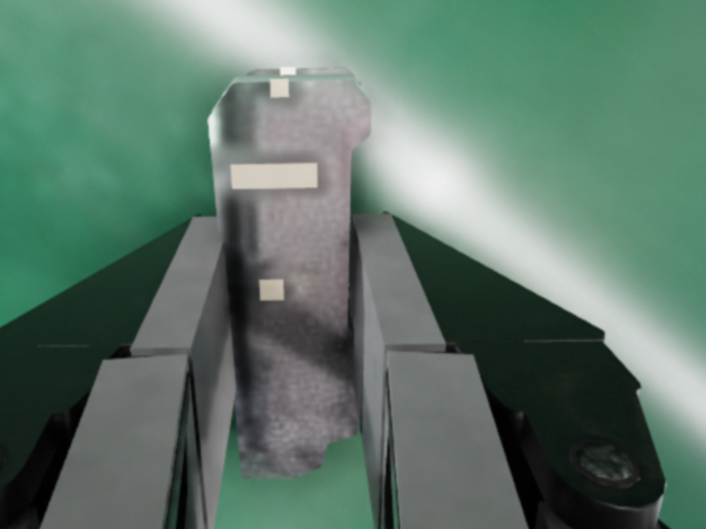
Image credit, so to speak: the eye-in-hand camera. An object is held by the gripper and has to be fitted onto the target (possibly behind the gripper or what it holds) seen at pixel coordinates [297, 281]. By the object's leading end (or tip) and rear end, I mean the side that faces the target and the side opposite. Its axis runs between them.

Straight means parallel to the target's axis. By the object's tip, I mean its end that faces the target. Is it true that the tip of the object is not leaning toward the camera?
No

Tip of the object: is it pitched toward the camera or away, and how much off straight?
Toward, 10°
